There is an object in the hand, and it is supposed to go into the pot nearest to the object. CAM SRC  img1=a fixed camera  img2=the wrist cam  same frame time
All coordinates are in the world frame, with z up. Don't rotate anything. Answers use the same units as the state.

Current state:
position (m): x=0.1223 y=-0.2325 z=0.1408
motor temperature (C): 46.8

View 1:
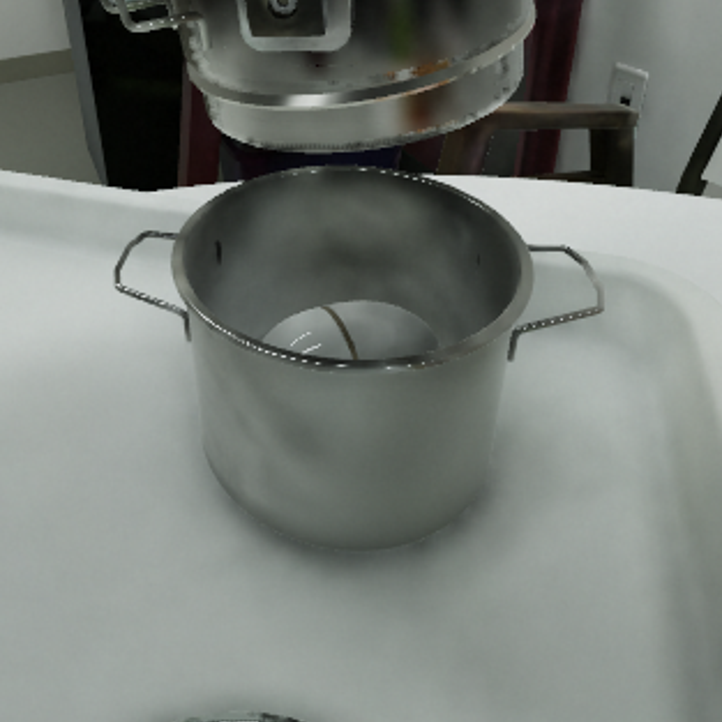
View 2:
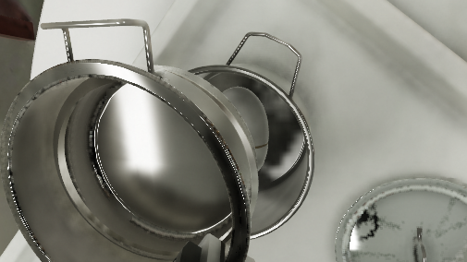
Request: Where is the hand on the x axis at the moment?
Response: 0.1223

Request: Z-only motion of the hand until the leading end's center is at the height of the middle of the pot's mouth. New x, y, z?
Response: x=0.1223 y=-0.2325 z=0.1033

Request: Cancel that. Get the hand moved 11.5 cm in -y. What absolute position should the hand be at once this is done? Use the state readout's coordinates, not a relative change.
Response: x=0.1223 y=-0.3475 z=0.1408
